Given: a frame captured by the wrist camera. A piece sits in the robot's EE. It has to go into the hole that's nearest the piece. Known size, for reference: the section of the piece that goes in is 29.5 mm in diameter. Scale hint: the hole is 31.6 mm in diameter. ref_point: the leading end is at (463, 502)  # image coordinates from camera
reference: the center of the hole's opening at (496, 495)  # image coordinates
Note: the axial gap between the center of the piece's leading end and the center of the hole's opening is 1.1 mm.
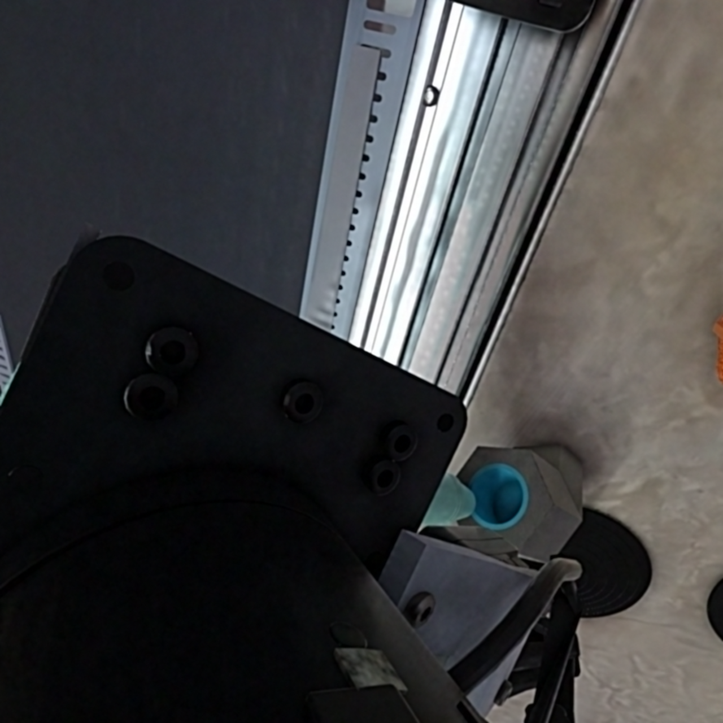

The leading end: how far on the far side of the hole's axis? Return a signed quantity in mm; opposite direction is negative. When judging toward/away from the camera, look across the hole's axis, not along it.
16.8
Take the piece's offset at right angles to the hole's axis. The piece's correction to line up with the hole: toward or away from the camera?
Toward
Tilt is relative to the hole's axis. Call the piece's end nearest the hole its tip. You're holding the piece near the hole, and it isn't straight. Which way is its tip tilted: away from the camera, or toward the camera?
away
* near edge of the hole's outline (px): (521, 506)
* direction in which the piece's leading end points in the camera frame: [0.62, 0.30, 0.73]
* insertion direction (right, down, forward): [0.61, 0.40, 0.69]
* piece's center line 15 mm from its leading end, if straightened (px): (451, 497)
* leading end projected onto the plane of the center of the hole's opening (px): (464, 502)
